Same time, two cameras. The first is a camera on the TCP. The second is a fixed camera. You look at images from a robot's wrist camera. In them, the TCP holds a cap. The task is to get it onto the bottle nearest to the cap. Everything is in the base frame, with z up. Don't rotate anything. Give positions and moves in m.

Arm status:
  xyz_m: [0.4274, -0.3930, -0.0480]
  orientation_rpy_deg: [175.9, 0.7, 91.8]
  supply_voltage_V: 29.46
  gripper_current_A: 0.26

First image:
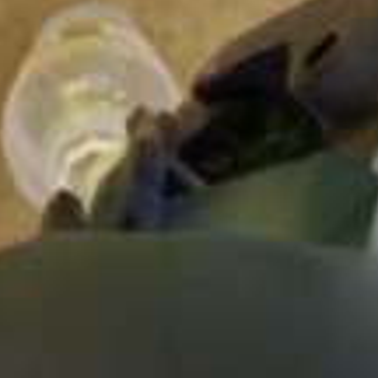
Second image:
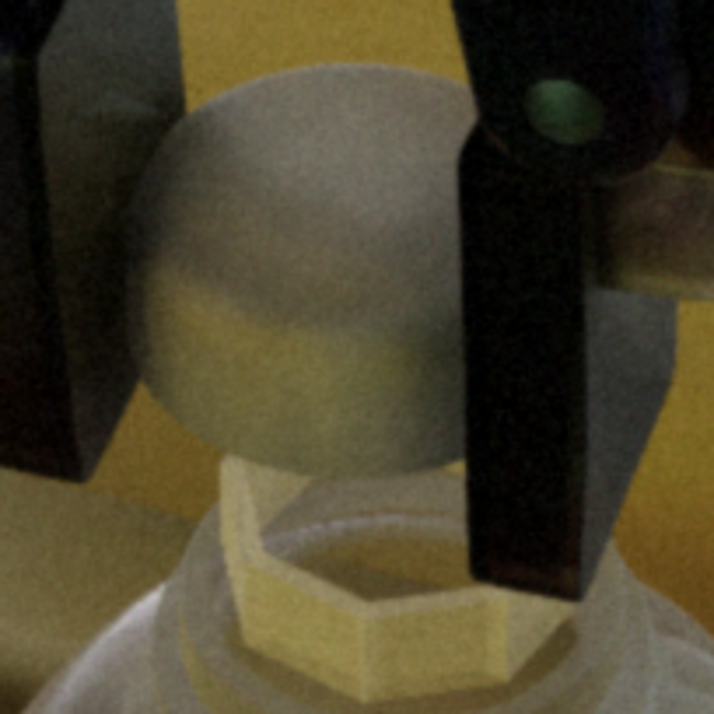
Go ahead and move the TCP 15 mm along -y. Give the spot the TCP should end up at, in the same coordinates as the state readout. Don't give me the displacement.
[0.4274, -0.4080, -0.0480]
